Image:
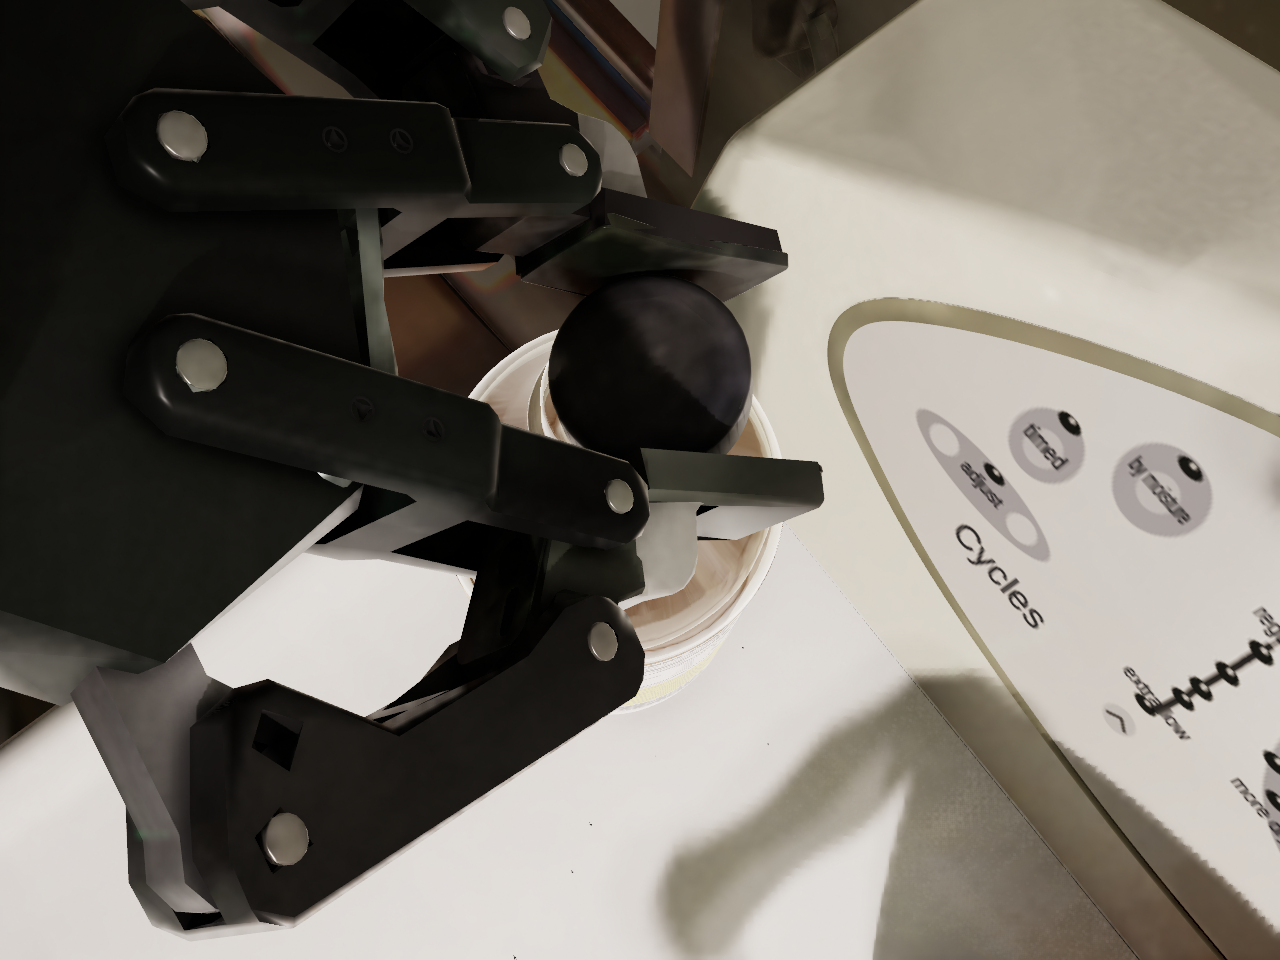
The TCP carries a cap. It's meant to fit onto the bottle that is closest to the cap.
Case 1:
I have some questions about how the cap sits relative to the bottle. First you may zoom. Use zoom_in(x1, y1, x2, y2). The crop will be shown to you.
zoom_in(490, 220, 870, 600)
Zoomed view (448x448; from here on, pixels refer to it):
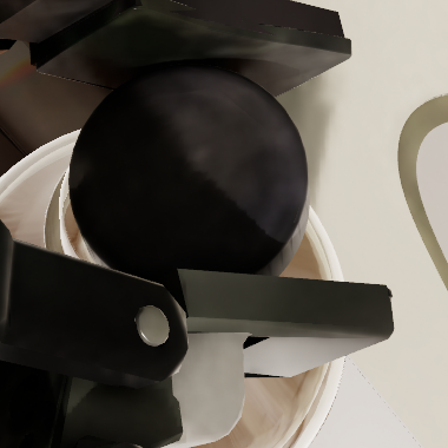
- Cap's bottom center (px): [193, 200]
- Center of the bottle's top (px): [150, 202]
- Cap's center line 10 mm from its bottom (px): [188, 178]
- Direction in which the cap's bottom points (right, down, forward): [0.07, 0.21, 0.97]
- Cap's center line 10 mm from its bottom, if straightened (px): [196, 175]
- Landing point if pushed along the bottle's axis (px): [191, 213]
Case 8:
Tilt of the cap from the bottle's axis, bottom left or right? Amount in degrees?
Right, 6°
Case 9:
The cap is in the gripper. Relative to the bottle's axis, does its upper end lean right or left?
Left
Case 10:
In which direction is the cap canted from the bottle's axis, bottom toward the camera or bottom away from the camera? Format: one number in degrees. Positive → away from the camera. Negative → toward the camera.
3
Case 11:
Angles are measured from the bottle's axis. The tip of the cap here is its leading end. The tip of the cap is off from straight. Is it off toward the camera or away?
away
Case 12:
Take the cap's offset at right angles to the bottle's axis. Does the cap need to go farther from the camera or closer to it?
Farther from the camera, by 1 mm.
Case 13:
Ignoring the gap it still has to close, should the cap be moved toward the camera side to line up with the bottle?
No
